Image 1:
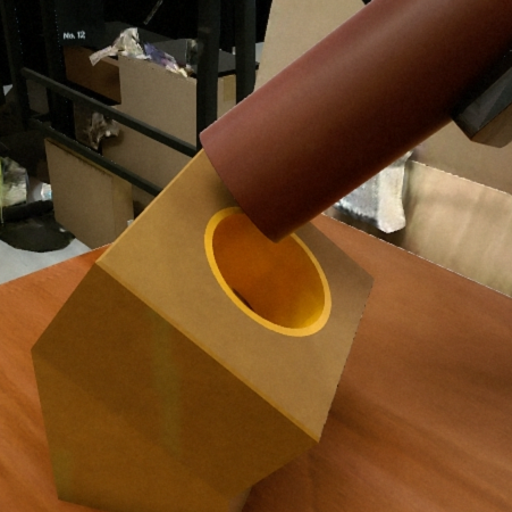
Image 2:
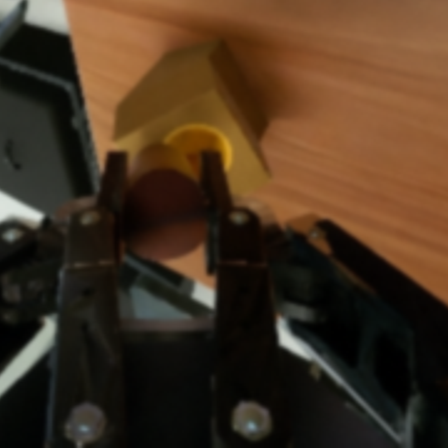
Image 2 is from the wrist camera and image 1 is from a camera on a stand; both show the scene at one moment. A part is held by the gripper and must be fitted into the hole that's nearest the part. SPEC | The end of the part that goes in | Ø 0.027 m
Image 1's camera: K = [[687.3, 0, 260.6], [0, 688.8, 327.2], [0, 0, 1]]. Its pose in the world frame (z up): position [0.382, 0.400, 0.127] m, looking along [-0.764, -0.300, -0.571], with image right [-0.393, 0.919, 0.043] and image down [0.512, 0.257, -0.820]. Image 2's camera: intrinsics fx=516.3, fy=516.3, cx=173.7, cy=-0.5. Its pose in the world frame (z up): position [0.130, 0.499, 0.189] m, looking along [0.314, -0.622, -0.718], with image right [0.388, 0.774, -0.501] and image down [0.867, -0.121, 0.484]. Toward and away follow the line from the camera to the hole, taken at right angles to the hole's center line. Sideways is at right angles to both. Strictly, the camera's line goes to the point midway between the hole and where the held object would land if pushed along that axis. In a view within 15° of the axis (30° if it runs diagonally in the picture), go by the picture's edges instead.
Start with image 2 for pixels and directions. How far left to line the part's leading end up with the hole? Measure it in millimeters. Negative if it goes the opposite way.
-16.0
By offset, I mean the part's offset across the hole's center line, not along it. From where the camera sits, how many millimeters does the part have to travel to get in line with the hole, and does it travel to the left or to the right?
16.0 mm, to the right
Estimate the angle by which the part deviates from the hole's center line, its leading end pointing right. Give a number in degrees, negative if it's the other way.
-3
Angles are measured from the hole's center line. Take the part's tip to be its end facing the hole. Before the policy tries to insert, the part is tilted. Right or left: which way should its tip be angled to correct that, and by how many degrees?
Right, 3 degrees
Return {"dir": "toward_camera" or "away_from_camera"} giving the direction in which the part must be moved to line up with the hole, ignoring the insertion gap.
{"dir": "toward_camera"}
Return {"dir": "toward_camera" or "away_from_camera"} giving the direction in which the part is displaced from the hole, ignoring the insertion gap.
{"dir": "away_from_camera"}
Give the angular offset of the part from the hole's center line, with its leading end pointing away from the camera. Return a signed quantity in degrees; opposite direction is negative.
27
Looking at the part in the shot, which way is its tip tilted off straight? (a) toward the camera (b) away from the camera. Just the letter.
b
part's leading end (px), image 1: (239, 189)
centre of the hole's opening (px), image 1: (271, 269)
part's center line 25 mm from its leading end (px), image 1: (342, 114)
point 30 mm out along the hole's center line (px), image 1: (367, 175)
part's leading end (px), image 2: (159, 175)
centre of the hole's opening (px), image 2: (194, 156)
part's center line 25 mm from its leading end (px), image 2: (161, 187)
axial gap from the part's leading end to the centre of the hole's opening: 7.0 mm
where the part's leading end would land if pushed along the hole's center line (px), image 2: (159, 165)
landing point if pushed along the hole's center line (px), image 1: (221, 210)
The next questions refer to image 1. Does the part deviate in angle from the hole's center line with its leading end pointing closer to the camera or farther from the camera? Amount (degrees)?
25° closer
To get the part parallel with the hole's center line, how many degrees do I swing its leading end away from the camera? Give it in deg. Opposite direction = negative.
25
